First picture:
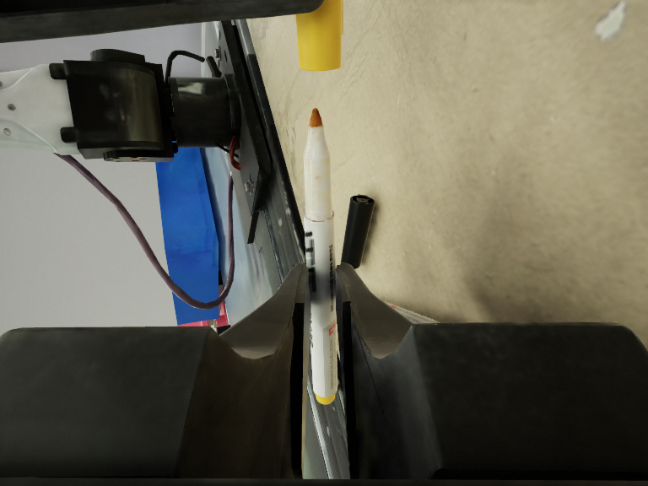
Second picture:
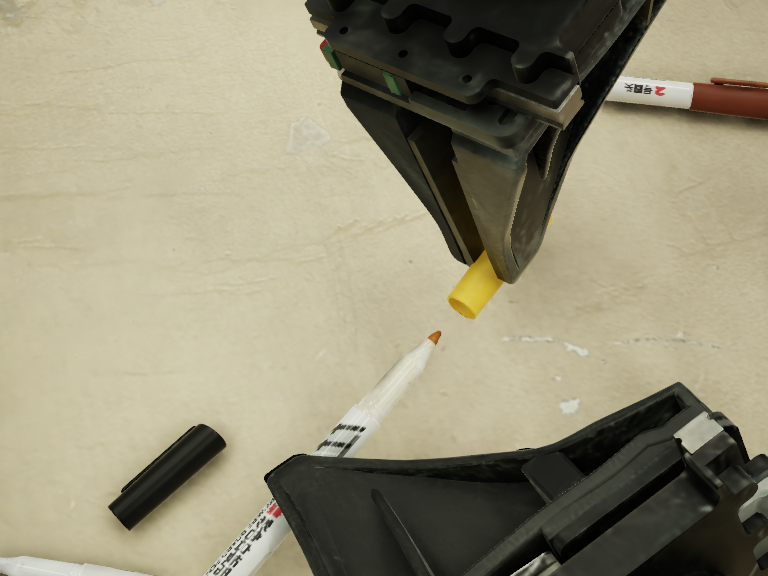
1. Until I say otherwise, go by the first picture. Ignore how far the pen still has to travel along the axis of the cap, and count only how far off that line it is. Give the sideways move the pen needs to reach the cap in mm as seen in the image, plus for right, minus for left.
+2 mm

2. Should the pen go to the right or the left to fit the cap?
It should go to the right.

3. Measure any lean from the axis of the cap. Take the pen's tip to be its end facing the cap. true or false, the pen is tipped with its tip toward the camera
true
